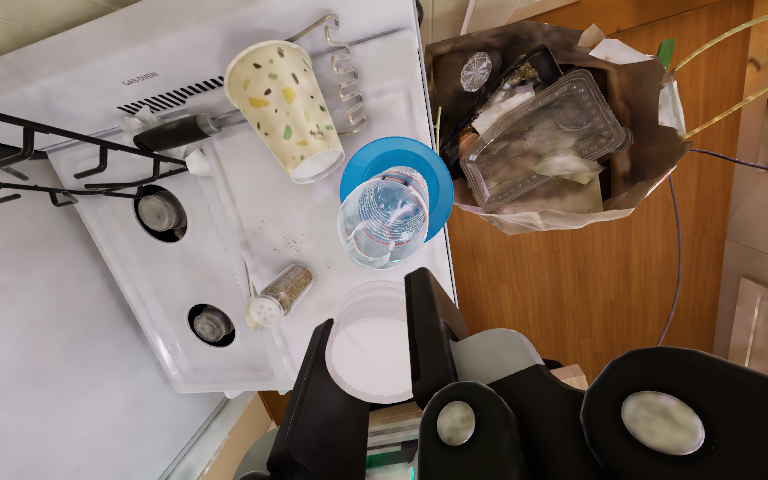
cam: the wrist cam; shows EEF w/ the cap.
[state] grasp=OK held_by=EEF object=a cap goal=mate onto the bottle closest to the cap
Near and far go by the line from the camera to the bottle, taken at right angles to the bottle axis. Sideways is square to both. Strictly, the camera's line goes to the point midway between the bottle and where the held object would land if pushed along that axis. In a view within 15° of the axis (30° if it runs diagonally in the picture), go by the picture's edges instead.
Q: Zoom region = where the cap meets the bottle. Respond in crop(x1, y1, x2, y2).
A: crop(300, 170, 540, 410)
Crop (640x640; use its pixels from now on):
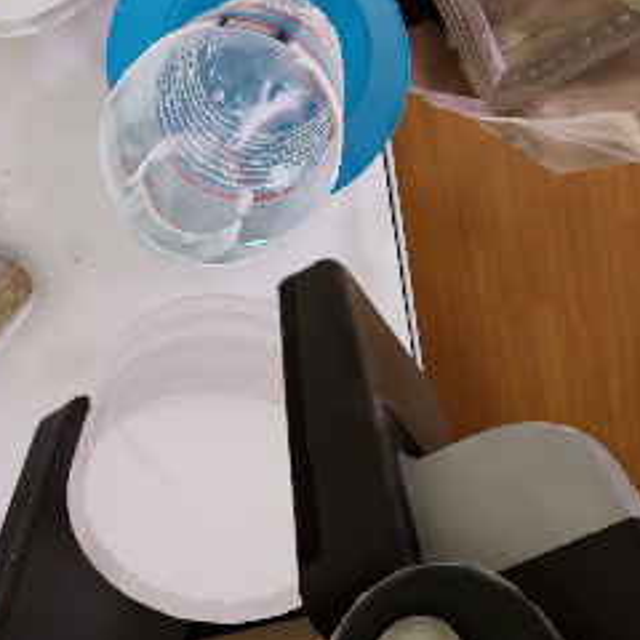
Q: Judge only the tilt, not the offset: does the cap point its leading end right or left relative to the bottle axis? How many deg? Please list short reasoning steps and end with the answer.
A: Leading end at (224, 411)
10 mm back along its center line: (218, 479)
If it were straight, that would be at (207, 476)
The difference has a component of 10.8 px right
At about 10.69 px/mm, that's 10.8 / 10.69 = 1.0 mm
Its rear end leans asin(1.0 / 10) = 6° that way, so its leading end points left
So: Left, 6°
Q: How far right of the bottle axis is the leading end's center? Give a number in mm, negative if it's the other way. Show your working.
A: Leading end at (224, 411), bottle at (182, 211)
Gap along the axis ≈ 71.0 mm
Pushed straight on, it lands at (280, 190)
Its miss has a component of 81.9 px right
Scale that way ≈ 5.04 px/mm
Offset = 81.9 / 5.04 = 16.2 mm
So: 16.2
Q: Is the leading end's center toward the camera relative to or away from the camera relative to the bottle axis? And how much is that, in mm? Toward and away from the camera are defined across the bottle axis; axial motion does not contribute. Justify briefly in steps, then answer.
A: Leading end at (224, 411), bottle at (182, 211)
Gap along the axis ≈ 71.0 mm
Pushed straight on, it lands at (280, 190)
Its miss has a component of 57.5 px toward the camera
Scale that way ≈ 4.67 px/mm
Offset = 57.5 / 4.67 = 12.3 mm
So: Toward, 12.3 mm
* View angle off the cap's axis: 38°
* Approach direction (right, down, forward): [0.15, -0.33, 0.93]
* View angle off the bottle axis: 24°
